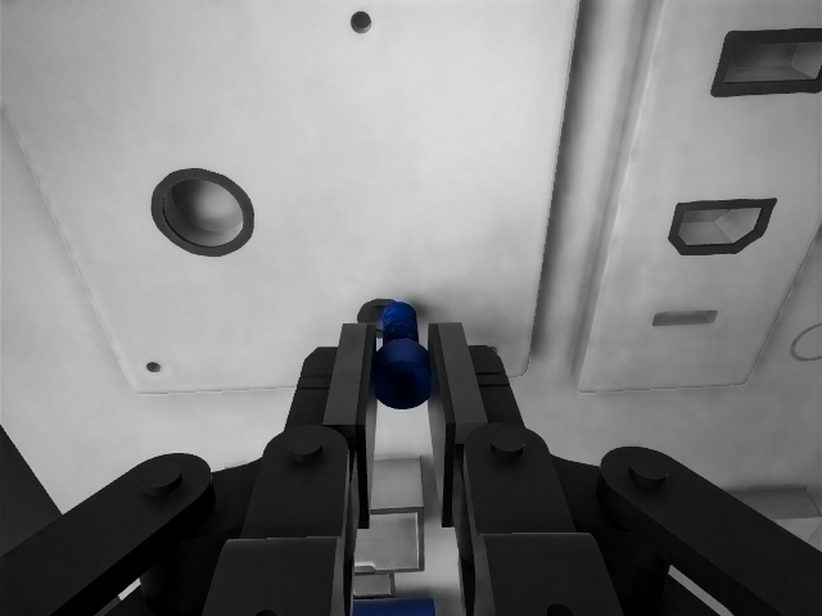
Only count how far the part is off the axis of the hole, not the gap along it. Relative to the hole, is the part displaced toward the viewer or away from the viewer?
Toward the viewer
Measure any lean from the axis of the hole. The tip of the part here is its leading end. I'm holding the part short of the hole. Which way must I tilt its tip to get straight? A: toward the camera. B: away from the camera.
A
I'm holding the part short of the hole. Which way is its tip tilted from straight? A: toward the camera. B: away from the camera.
B
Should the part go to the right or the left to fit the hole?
It should go to the left.
